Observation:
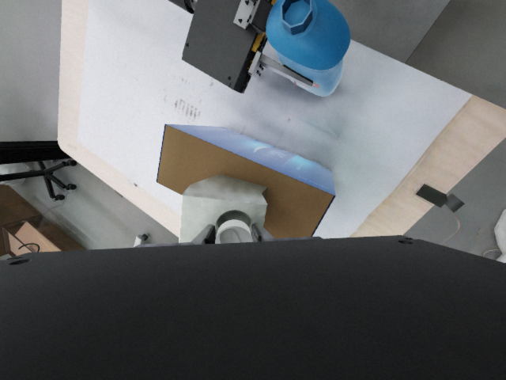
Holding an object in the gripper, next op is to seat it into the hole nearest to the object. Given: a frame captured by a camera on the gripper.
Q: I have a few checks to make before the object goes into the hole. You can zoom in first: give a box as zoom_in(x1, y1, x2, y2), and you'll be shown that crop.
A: zoom_in(190, 200, 290, 300)
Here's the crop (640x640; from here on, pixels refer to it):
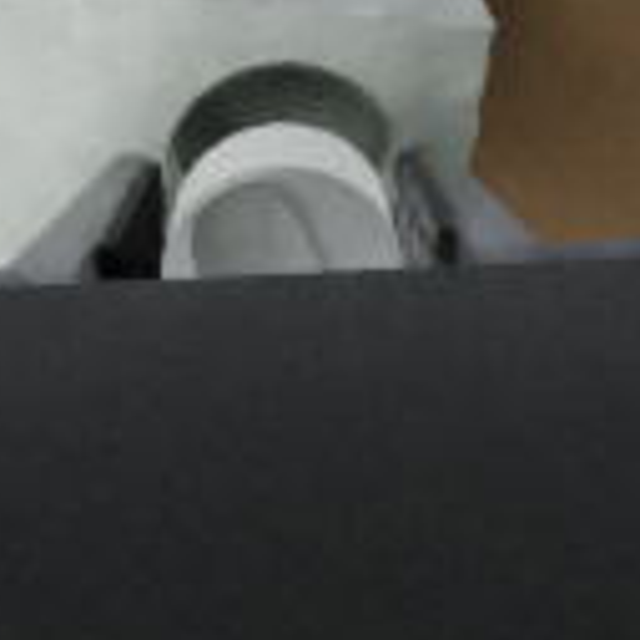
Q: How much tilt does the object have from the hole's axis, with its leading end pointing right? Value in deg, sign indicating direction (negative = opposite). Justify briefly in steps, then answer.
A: Leading end at (281, 225)
10 mm back along its center line: (282, 259)
If it were straight, that would be at (283, 261)
The difference has a component of 0.9 px left
At about 7.26 px/mm, that's 0.9 / 7.26 = 0.1 mm
Its tail end leans asin(0.1 / 10) = 1° that way, so its leading end points right
=> 1
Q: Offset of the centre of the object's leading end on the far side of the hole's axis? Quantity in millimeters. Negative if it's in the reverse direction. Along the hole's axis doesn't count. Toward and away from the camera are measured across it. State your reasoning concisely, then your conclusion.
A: Leading end at (281, 225), hole at (284, 174)
Gap along the axis ≈ 1.7 mm
Pushed straight in, it lands at (281, 219)
Its miss has a component of 44.4 px away from the camera
Scale that way ≈ 6.19 px/mm
Offset = 44.4 / 6.19 = 7.2 mm
=> 7.2
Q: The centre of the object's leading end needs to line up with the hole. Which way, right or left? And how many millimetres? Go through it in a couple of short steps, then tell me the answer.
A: Leading end at (281, 225), hole at (284, 174)
Gap along the axis ≈ 1.7 mm
Pushed straight in, it lands at (281, 219)
Its miss has a component of 4.0 px left
Scale that way ≈ 6.83 px/mm
Offset = 4.0 / 6.83 = 0.6 mm
=> Right, 0.6 mm
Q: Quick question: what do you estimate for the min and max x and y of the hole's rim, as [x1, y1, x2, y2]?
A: [163, 63, 401, 281]
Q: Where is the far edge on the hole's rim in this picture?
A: (288, 281)
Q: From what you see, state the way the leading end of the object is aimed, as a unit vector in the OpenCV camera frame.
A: [-0.10, -0.23, 0.97]
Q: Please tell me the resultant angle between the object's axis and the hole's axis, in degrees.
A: 2°
